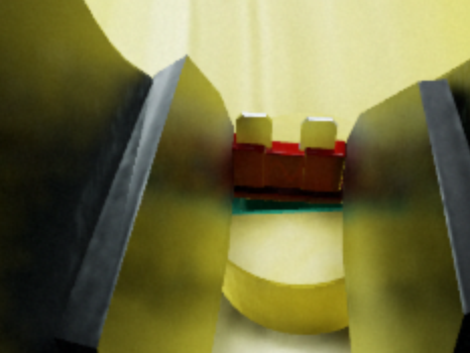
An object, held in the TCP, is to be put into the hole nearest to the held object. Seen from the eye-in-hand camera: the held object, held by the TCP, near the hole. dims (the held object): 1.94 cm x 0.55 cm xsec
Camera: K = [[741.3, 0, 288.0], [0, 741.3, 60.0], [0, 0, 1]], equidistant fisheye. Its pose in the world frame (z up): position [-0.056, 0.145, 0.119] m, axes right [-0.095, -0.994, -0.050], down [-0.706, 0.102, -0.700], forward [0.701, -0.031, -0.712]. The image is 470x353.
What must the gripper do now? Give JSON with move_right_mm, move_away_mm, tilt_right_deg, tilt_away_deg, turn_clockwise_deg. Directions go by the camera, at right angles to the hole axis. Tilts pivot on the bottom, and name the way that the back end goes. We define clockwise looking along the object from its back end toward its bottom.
{"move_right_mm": 3.2, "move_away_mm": 0.1, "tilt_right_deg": -5, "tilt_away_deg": 4, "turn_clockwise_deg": -4}

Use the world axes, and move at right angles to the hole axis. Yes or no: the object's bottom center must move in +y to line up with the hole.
No

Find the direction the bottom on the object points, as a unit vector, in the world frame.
[0.08, 0.08, -0.99]

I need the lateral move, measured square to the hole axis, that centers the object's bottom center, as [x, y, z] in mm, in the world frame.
[0.0, -3.2, 0.0]

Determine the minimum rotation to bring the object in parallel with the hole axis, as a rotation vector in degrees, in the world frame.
[-5, 5, 0]

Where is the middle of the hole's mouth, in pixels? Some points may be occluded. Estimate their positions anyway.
(303, 191)

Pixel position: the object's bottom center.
(282, 187)

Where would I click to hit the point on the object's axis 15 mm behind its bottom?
(286, 134)

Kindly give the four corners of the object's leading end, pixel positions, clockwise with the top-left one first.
(224, 168), (343, 176), (342, 205), (221, 197)

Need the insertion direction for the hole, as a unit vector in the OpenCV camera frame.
[0.05, 0.70, 0.71]

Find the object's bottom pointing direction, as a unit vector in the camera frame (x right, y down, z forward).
[-0.04, 0.65, 0.76]

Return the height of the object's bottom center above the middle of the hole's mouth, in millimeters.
2 mm

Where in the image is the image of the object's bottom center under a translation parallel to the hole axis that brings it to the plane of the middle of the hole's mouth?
(283, 193)

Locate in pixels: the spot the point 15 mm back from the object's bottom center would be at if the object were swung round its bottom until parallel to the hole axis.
(277, 128)
